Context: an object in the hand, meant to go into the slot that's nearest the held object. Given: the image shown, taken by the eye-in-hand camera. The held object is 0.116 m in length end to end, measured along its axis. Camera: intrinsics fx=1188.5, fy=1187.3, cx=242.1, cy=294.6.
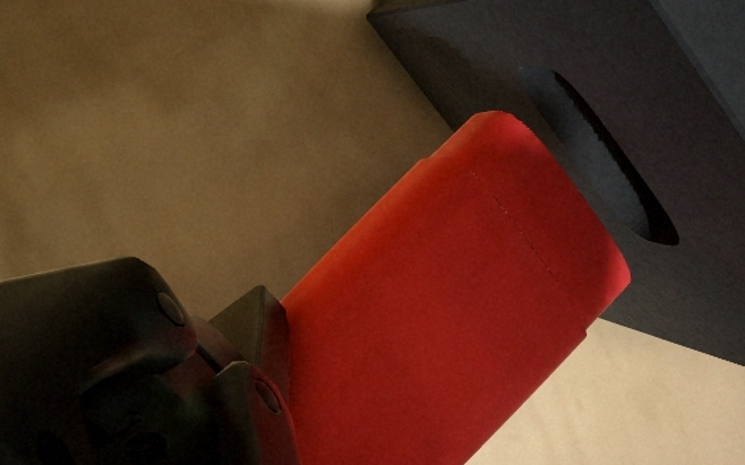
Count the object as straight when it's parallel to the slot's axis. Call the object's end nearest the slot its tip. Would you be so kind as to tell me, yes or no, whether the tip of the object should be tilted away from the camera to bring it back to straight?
No

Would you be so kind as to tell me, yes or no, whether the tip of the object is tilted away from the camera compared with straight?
Yes

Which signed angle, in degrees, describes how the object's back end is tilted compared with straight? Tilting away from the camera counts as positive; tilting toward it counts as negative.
-9°

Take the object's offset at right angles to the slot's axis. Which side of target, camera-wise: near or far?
Near.

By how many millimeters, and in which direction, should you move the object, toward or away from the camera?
6 mm away from the camera

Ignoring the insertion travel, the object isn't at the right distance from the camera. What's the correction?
Move it farther from the camera.
